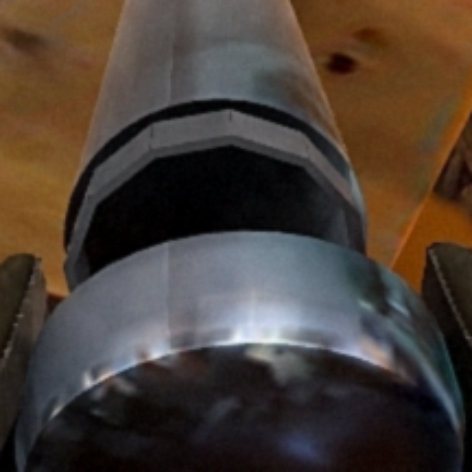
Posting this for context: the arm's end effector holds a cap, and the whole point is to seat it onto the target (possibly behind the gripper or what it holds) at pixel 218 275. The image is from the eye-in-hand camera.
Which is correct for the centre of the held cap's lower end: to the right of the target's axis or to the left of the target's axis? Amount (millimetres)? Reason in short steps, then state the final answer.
Leading end at (237, 385), target at (218, 275)
Gap along the axis ≈ 23.8 mm
Pushed straight on, it lands at (228, 251)
Its miss has a component of 11.9 px to the right
Scale that way ≈ 7.28 px/mm
Offset = 11.9 / 7.28 = 1.6 mm
=> 1.6 mm right

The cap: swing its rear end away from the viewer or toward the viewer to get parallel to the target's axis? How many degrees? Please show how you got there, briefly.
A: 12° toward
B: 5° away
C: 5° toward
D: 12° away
If it were straight, the cap would be seen about 43° from end-on
It's seen about 55° from end-on
Its rear end leans 55 - 43 = 12° away from the viewer, so its leading end points toward the viewer
=> A

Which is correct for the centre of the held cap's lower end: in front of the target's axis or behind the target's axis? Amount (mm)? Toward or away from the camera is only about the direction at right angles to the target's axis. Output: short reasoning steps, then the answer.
Leading end at (237, 385), target at (218, 275)
Gap along the axis ≈ 23.8 mm
Pushed straight on, it lands at (228, 251)
Its miss has a component of 22.8 px toward the viewer
Scale that way ≈ 6.37 px/mm
Offset = 22.8 / 6.37 = 3.6 mm
=> 3.6 mm in front
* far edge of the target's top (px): (225, 402)
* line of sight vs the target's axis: 36°
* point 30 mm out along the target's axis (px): (226, 462)
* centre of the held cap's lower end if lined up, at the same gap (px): (224, 413)
